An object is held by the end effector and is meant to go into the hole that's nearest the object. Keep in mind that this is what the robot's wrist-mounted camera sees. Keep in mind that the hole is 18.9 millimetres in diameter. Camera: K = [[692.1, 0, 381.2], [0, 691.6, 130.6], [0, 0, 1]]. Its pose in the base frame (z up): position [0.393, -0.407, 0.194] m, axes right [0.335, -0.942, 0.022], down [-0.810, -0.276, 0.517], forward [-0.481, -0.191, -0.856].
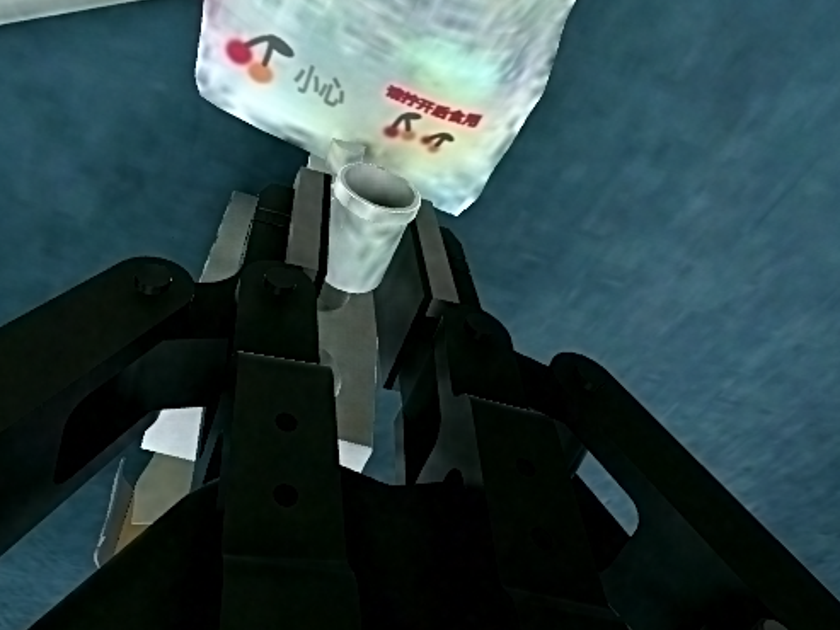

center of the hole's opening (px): (302, 372)
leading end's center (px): (346, 272)
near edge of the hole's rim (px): (288, 404)
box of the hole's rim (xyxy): [261, 339, 341, 408]
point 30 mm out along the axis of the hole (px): (342, 280)
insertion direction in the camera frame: [-0.34, 0.81, 0.48]
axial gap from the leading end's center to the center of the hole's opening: 32.3 mm
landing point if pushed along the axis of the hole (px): (302, 372)
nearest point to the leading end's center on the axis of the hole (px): (345, 272)
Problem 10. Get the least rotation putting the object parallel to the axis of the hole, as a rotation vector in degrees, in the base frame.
[0, -5, 0]
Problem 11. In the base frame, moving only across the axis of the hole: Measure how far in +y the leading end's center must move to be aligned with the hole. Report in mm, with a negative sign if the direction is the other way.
0.1
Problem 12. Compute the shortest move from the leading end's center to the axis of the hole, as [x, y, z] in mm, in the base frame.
[0.0, 0.1, 0.0]
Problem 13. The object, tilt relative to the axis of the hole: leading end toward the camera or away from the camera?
toward
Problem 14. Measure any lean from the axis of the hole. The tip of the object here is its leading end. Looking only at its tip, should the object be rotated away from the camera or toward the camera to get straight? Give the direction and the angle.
Away from the camera, 5°
